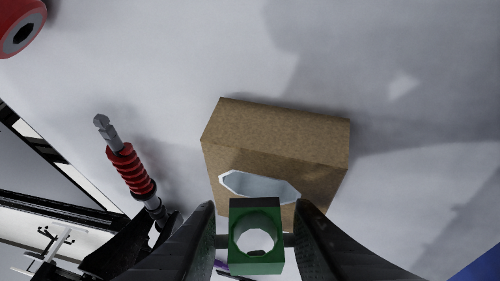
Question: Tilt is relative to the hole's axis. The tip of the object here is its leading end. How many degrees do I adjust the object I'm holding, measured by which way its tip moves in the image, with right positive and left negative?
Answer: 15.5°
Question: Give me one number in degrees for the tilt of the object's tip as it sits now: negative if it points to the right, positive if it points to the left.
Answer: +15.5°
